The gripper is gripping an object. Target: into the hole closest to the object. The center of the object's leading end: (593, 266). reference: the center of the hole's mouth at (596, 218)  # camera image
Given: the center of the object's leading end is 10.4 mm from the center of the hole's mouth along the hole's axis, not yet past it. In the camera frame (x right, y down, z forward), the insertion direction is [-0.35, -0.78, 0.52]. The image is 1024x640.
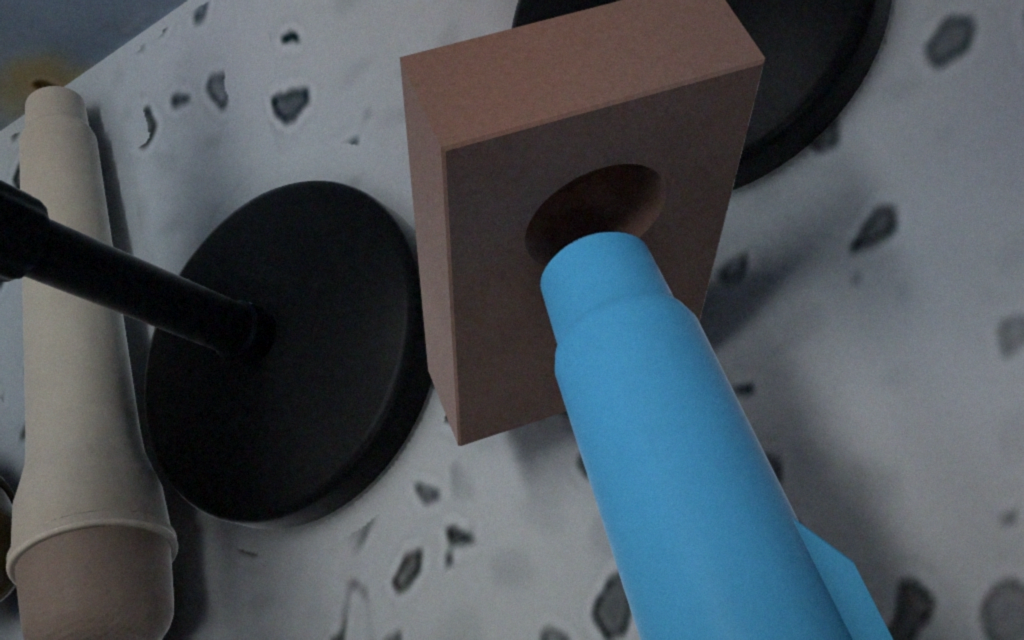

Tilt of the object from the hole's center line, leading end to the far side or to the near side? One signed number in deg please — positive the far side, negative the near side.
6
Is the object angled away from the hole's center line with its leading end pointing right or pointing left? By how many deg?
4 degrees right
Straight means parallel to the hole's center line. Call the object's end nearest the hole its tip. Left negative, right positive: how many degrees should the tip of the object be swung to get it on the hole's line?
-4°
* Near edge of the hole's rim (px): (576, 178)
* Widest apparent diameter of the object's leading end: 114 px
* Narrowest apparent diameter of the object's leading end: 69 px
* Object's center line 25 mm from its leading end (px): (633, 364)
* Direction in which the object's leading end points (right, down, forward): [-0.26, -0.76, 0.59]
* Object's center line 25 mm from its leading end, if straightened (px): (644, 366)
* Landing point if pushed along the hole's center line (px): (573, 228)
